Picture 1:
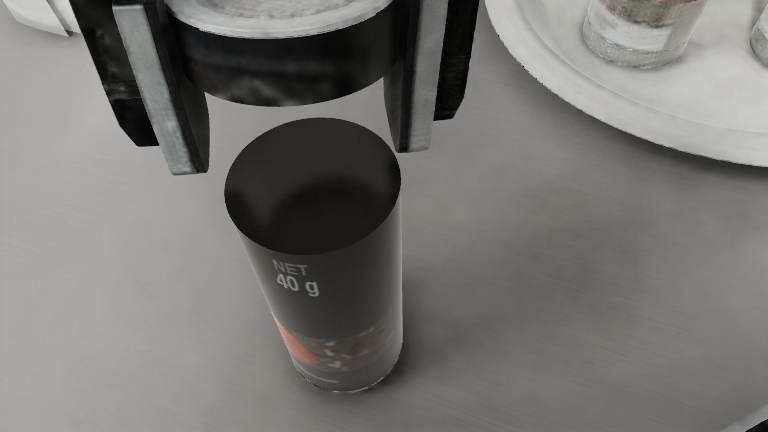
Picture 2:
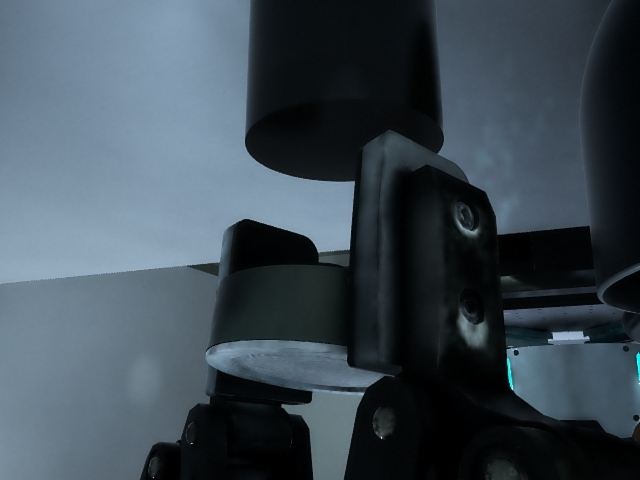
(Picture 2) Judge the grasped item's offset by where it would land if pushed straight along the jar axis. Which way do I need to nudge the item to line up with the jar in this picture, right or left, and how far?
Right, 3.3 mm
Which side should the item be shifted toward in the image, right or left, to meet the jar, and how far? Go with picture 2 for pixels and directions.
Right, 3.3 mm
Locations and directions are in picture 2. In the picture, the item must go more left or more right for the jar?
More right
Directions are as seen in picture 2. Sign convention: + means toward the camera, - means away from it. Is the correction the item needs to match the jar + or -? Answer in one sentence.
The correction is -.
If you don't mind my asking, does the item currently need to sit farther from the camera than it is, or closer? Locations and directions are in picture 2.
farther
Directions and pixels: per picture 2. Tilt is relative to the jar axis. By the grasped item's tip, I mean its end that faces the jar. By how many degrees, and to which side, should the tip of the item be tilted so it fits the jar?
5.9° to the left
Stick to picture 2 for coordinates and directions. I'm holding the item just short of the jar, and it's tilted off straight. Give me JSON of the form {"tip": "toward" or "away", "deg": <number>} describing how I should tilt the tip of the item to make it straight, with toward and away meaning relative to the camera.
{"tip": "toward", "deg": 8.6}
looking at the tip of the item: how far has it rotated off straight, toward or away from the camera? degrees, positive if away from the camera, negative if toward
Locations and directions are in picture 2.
+8.6°
